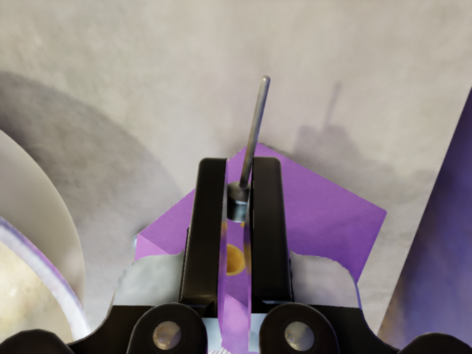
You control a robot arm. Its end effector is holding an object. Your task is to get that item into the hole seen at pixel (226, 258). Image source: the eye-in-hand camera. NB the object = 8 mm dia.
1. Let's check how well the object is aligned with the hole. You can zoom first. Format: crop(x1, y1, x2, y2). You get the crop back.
crop(30, 64, 320, 354)
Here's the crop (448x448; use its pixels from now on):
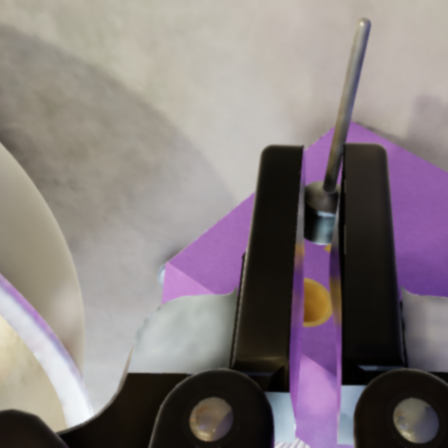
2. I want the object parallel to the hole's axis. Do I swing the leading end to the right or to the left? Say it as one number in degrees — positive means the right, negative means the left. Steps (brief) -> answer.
Leading end at (319, 231)
30 mm back along its center line: (353, 74)
If it were straight, that would be at (368, 80)
The difference has a component of 16.7 px to the left
At about 7.22 px/mm, that's 16.7 / 7.22 = 2.3 mm
Its back end leans asin(2.3 / 30) = 4° that way, so its leading end points to the right
=> -4
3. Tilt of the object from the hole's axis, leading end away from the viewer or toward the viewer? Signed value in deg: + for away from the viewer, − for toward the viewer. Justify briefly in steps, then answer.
If it were straight, the object would be seen about 46° from end-on
It's seen about 48° from end-on
Its back end leans 48 - 46 = 2° away from the viewer, so its leading end points toward the viewer
=> -2
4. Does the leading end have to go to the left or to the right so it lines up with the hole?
right
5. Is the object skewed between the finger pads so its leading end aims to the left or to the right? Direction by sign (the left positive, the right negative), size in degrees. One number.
8
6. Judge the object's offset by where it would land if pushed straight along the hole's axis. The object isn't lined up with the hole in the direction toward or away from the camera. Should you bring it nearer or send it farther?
Farther
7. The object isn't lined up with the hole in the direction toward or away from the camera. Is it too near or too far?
Too near
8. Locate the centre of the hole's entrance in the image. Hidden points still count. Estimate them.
(303, 301)
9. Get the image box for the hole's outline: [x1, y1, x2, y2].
[279, 281, 328, 322]
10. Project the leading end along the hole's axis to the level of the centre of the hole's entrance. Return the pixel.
(288, 328)
